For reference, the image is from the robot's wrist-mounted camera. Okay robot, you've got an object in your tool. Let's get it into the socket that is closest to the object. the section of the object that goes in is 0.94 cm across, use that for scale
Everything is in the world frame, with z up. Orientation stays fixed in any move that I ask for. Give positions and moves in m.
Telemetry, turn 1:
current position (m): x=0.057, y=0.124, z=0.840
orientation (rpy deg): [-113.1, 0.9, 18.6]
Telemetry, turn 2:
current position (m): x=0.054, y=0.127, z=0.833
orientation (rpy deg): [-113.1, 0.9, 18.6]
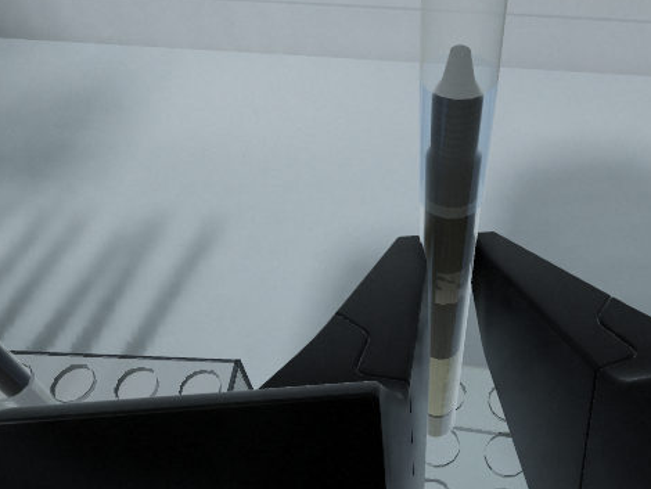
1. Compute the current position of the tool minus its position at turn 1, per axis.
x=-0.003, y=0.003, z=-0.007

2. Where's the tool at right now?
x=0.054, y=0.127, z=0.833
